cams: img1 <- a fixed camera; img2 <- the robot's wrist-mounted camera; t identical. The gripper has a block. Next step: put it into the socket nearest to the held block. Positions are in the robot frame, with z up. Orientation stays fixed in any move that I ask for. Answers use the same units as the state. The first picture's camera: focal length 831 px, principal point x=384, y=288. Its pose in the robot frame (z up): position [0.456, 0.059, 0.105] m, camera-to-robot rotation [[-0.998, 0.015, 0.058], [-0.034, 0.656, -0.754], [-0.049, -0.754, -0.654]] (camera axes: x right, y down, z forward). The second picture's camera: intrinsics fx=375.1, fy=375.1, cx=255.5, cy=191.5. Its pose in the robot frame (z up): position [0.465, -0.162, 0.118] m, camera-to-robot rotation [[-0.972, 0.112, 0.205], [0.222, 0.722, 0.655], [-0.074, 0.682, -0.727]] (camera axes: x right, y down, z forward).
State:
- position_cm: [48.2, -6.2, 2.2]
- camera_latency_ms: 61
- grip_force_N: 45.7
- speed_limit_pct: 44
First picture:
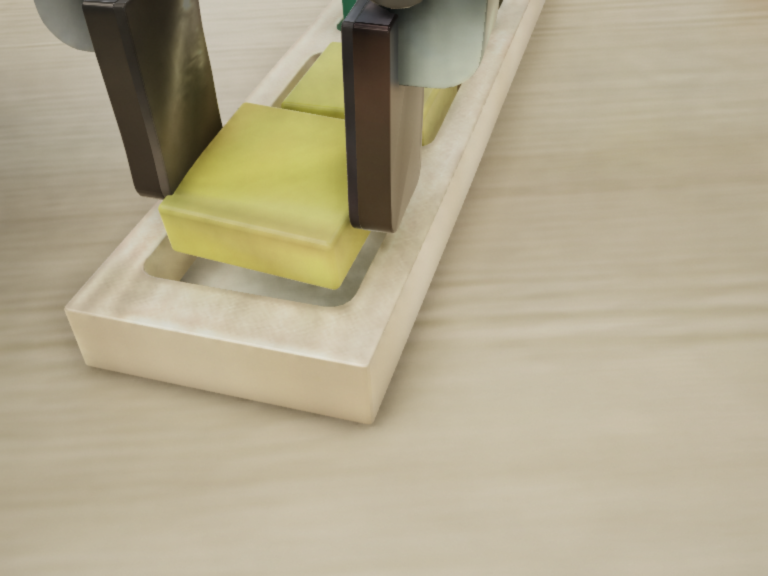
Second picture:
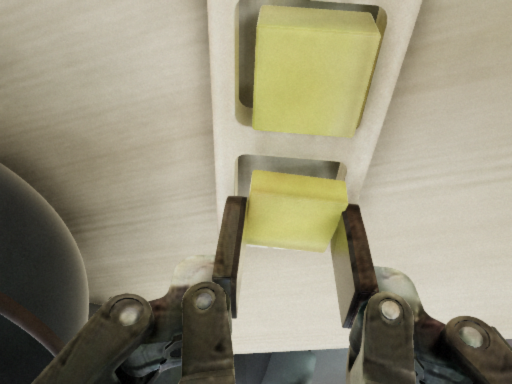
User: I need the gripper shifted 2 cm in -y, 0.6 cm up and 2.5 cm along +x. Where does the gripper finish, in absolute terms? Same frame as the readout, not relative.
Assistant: [50.7, -8.2, 2.8]
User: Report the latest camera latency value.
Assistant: 61 ms
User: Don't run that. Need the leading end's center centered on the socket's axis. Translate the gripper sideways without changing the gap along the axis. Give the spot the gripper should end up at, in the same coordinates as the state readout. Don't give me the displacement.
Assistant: [48.4, -6.2, 2.2]
